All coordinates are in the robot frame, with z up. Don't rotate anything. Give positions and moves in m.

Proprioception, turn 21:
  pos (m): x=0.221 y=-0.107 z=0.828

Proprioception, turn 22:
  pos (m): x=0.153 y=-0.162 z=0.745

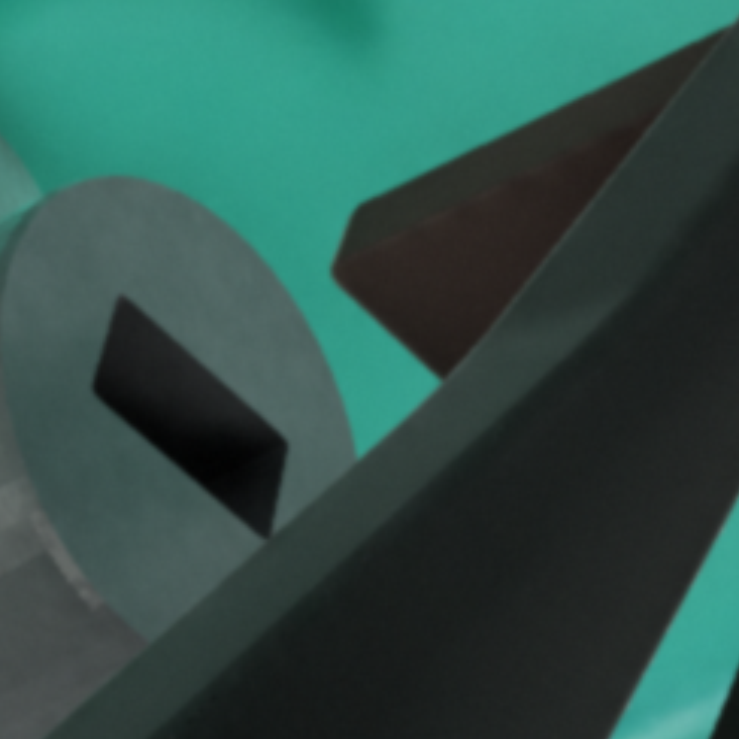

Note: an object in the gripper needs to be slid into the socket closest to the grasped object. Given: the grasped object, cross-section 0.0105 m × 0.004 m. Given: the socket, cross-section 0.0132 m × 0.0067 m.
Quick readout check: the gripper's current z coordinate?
0.745

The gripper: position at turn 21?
x=0.221 y=-0.107 z=0.828

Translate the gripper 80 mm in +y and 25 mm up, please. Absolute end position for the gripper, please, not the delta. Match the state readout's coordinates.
x=0.153 y=-0.082 z=0.770
